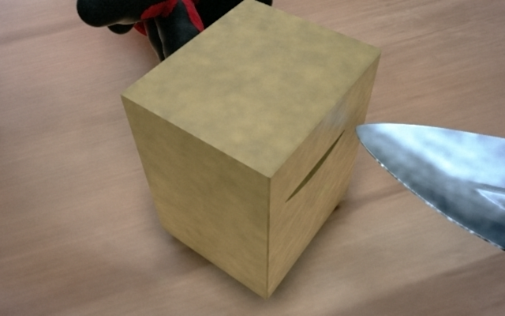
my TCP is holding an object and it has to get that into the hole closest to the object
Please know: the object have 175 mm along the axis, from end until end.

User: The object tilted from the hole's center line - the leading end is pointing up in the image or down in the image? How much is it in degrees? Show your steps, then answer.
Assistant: Leading end at (355, 127)
50 mm back along its center line: (491, 190)
If it were straight, that would be at (493, 192)
The difference has a component of 2.0 px up in the image
At about 3.07 px/mm, that's 2.0 / 3.07 = 0.7 mm
Its tail end leans asin(0.7 / 50) = 1° that way, so its leading end points down in the image
Answer: down, 1°
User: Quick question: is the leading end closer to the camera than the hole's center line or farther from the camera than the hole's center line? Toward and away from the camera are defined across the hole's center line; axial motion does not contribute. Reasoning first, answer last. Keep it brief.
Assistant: Leading end at (355, 127), hole at (316, 168)
Gap along the axis ≈ 3.2 mm
Pushed straight in, it lands at (347, 124)
Its miss has a component of 8.1 px farther from the camera
Scale that way ≈ 0.72 px/mm
Offset = 8.1 / 0.72 = 11.2 mm
Answer: farther
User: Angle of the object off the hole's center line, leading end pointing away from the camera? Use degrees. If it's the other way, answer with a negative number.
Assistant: -7
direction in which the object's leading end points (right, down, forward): [-0.86, -0.44, 0.27]
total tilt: 7°
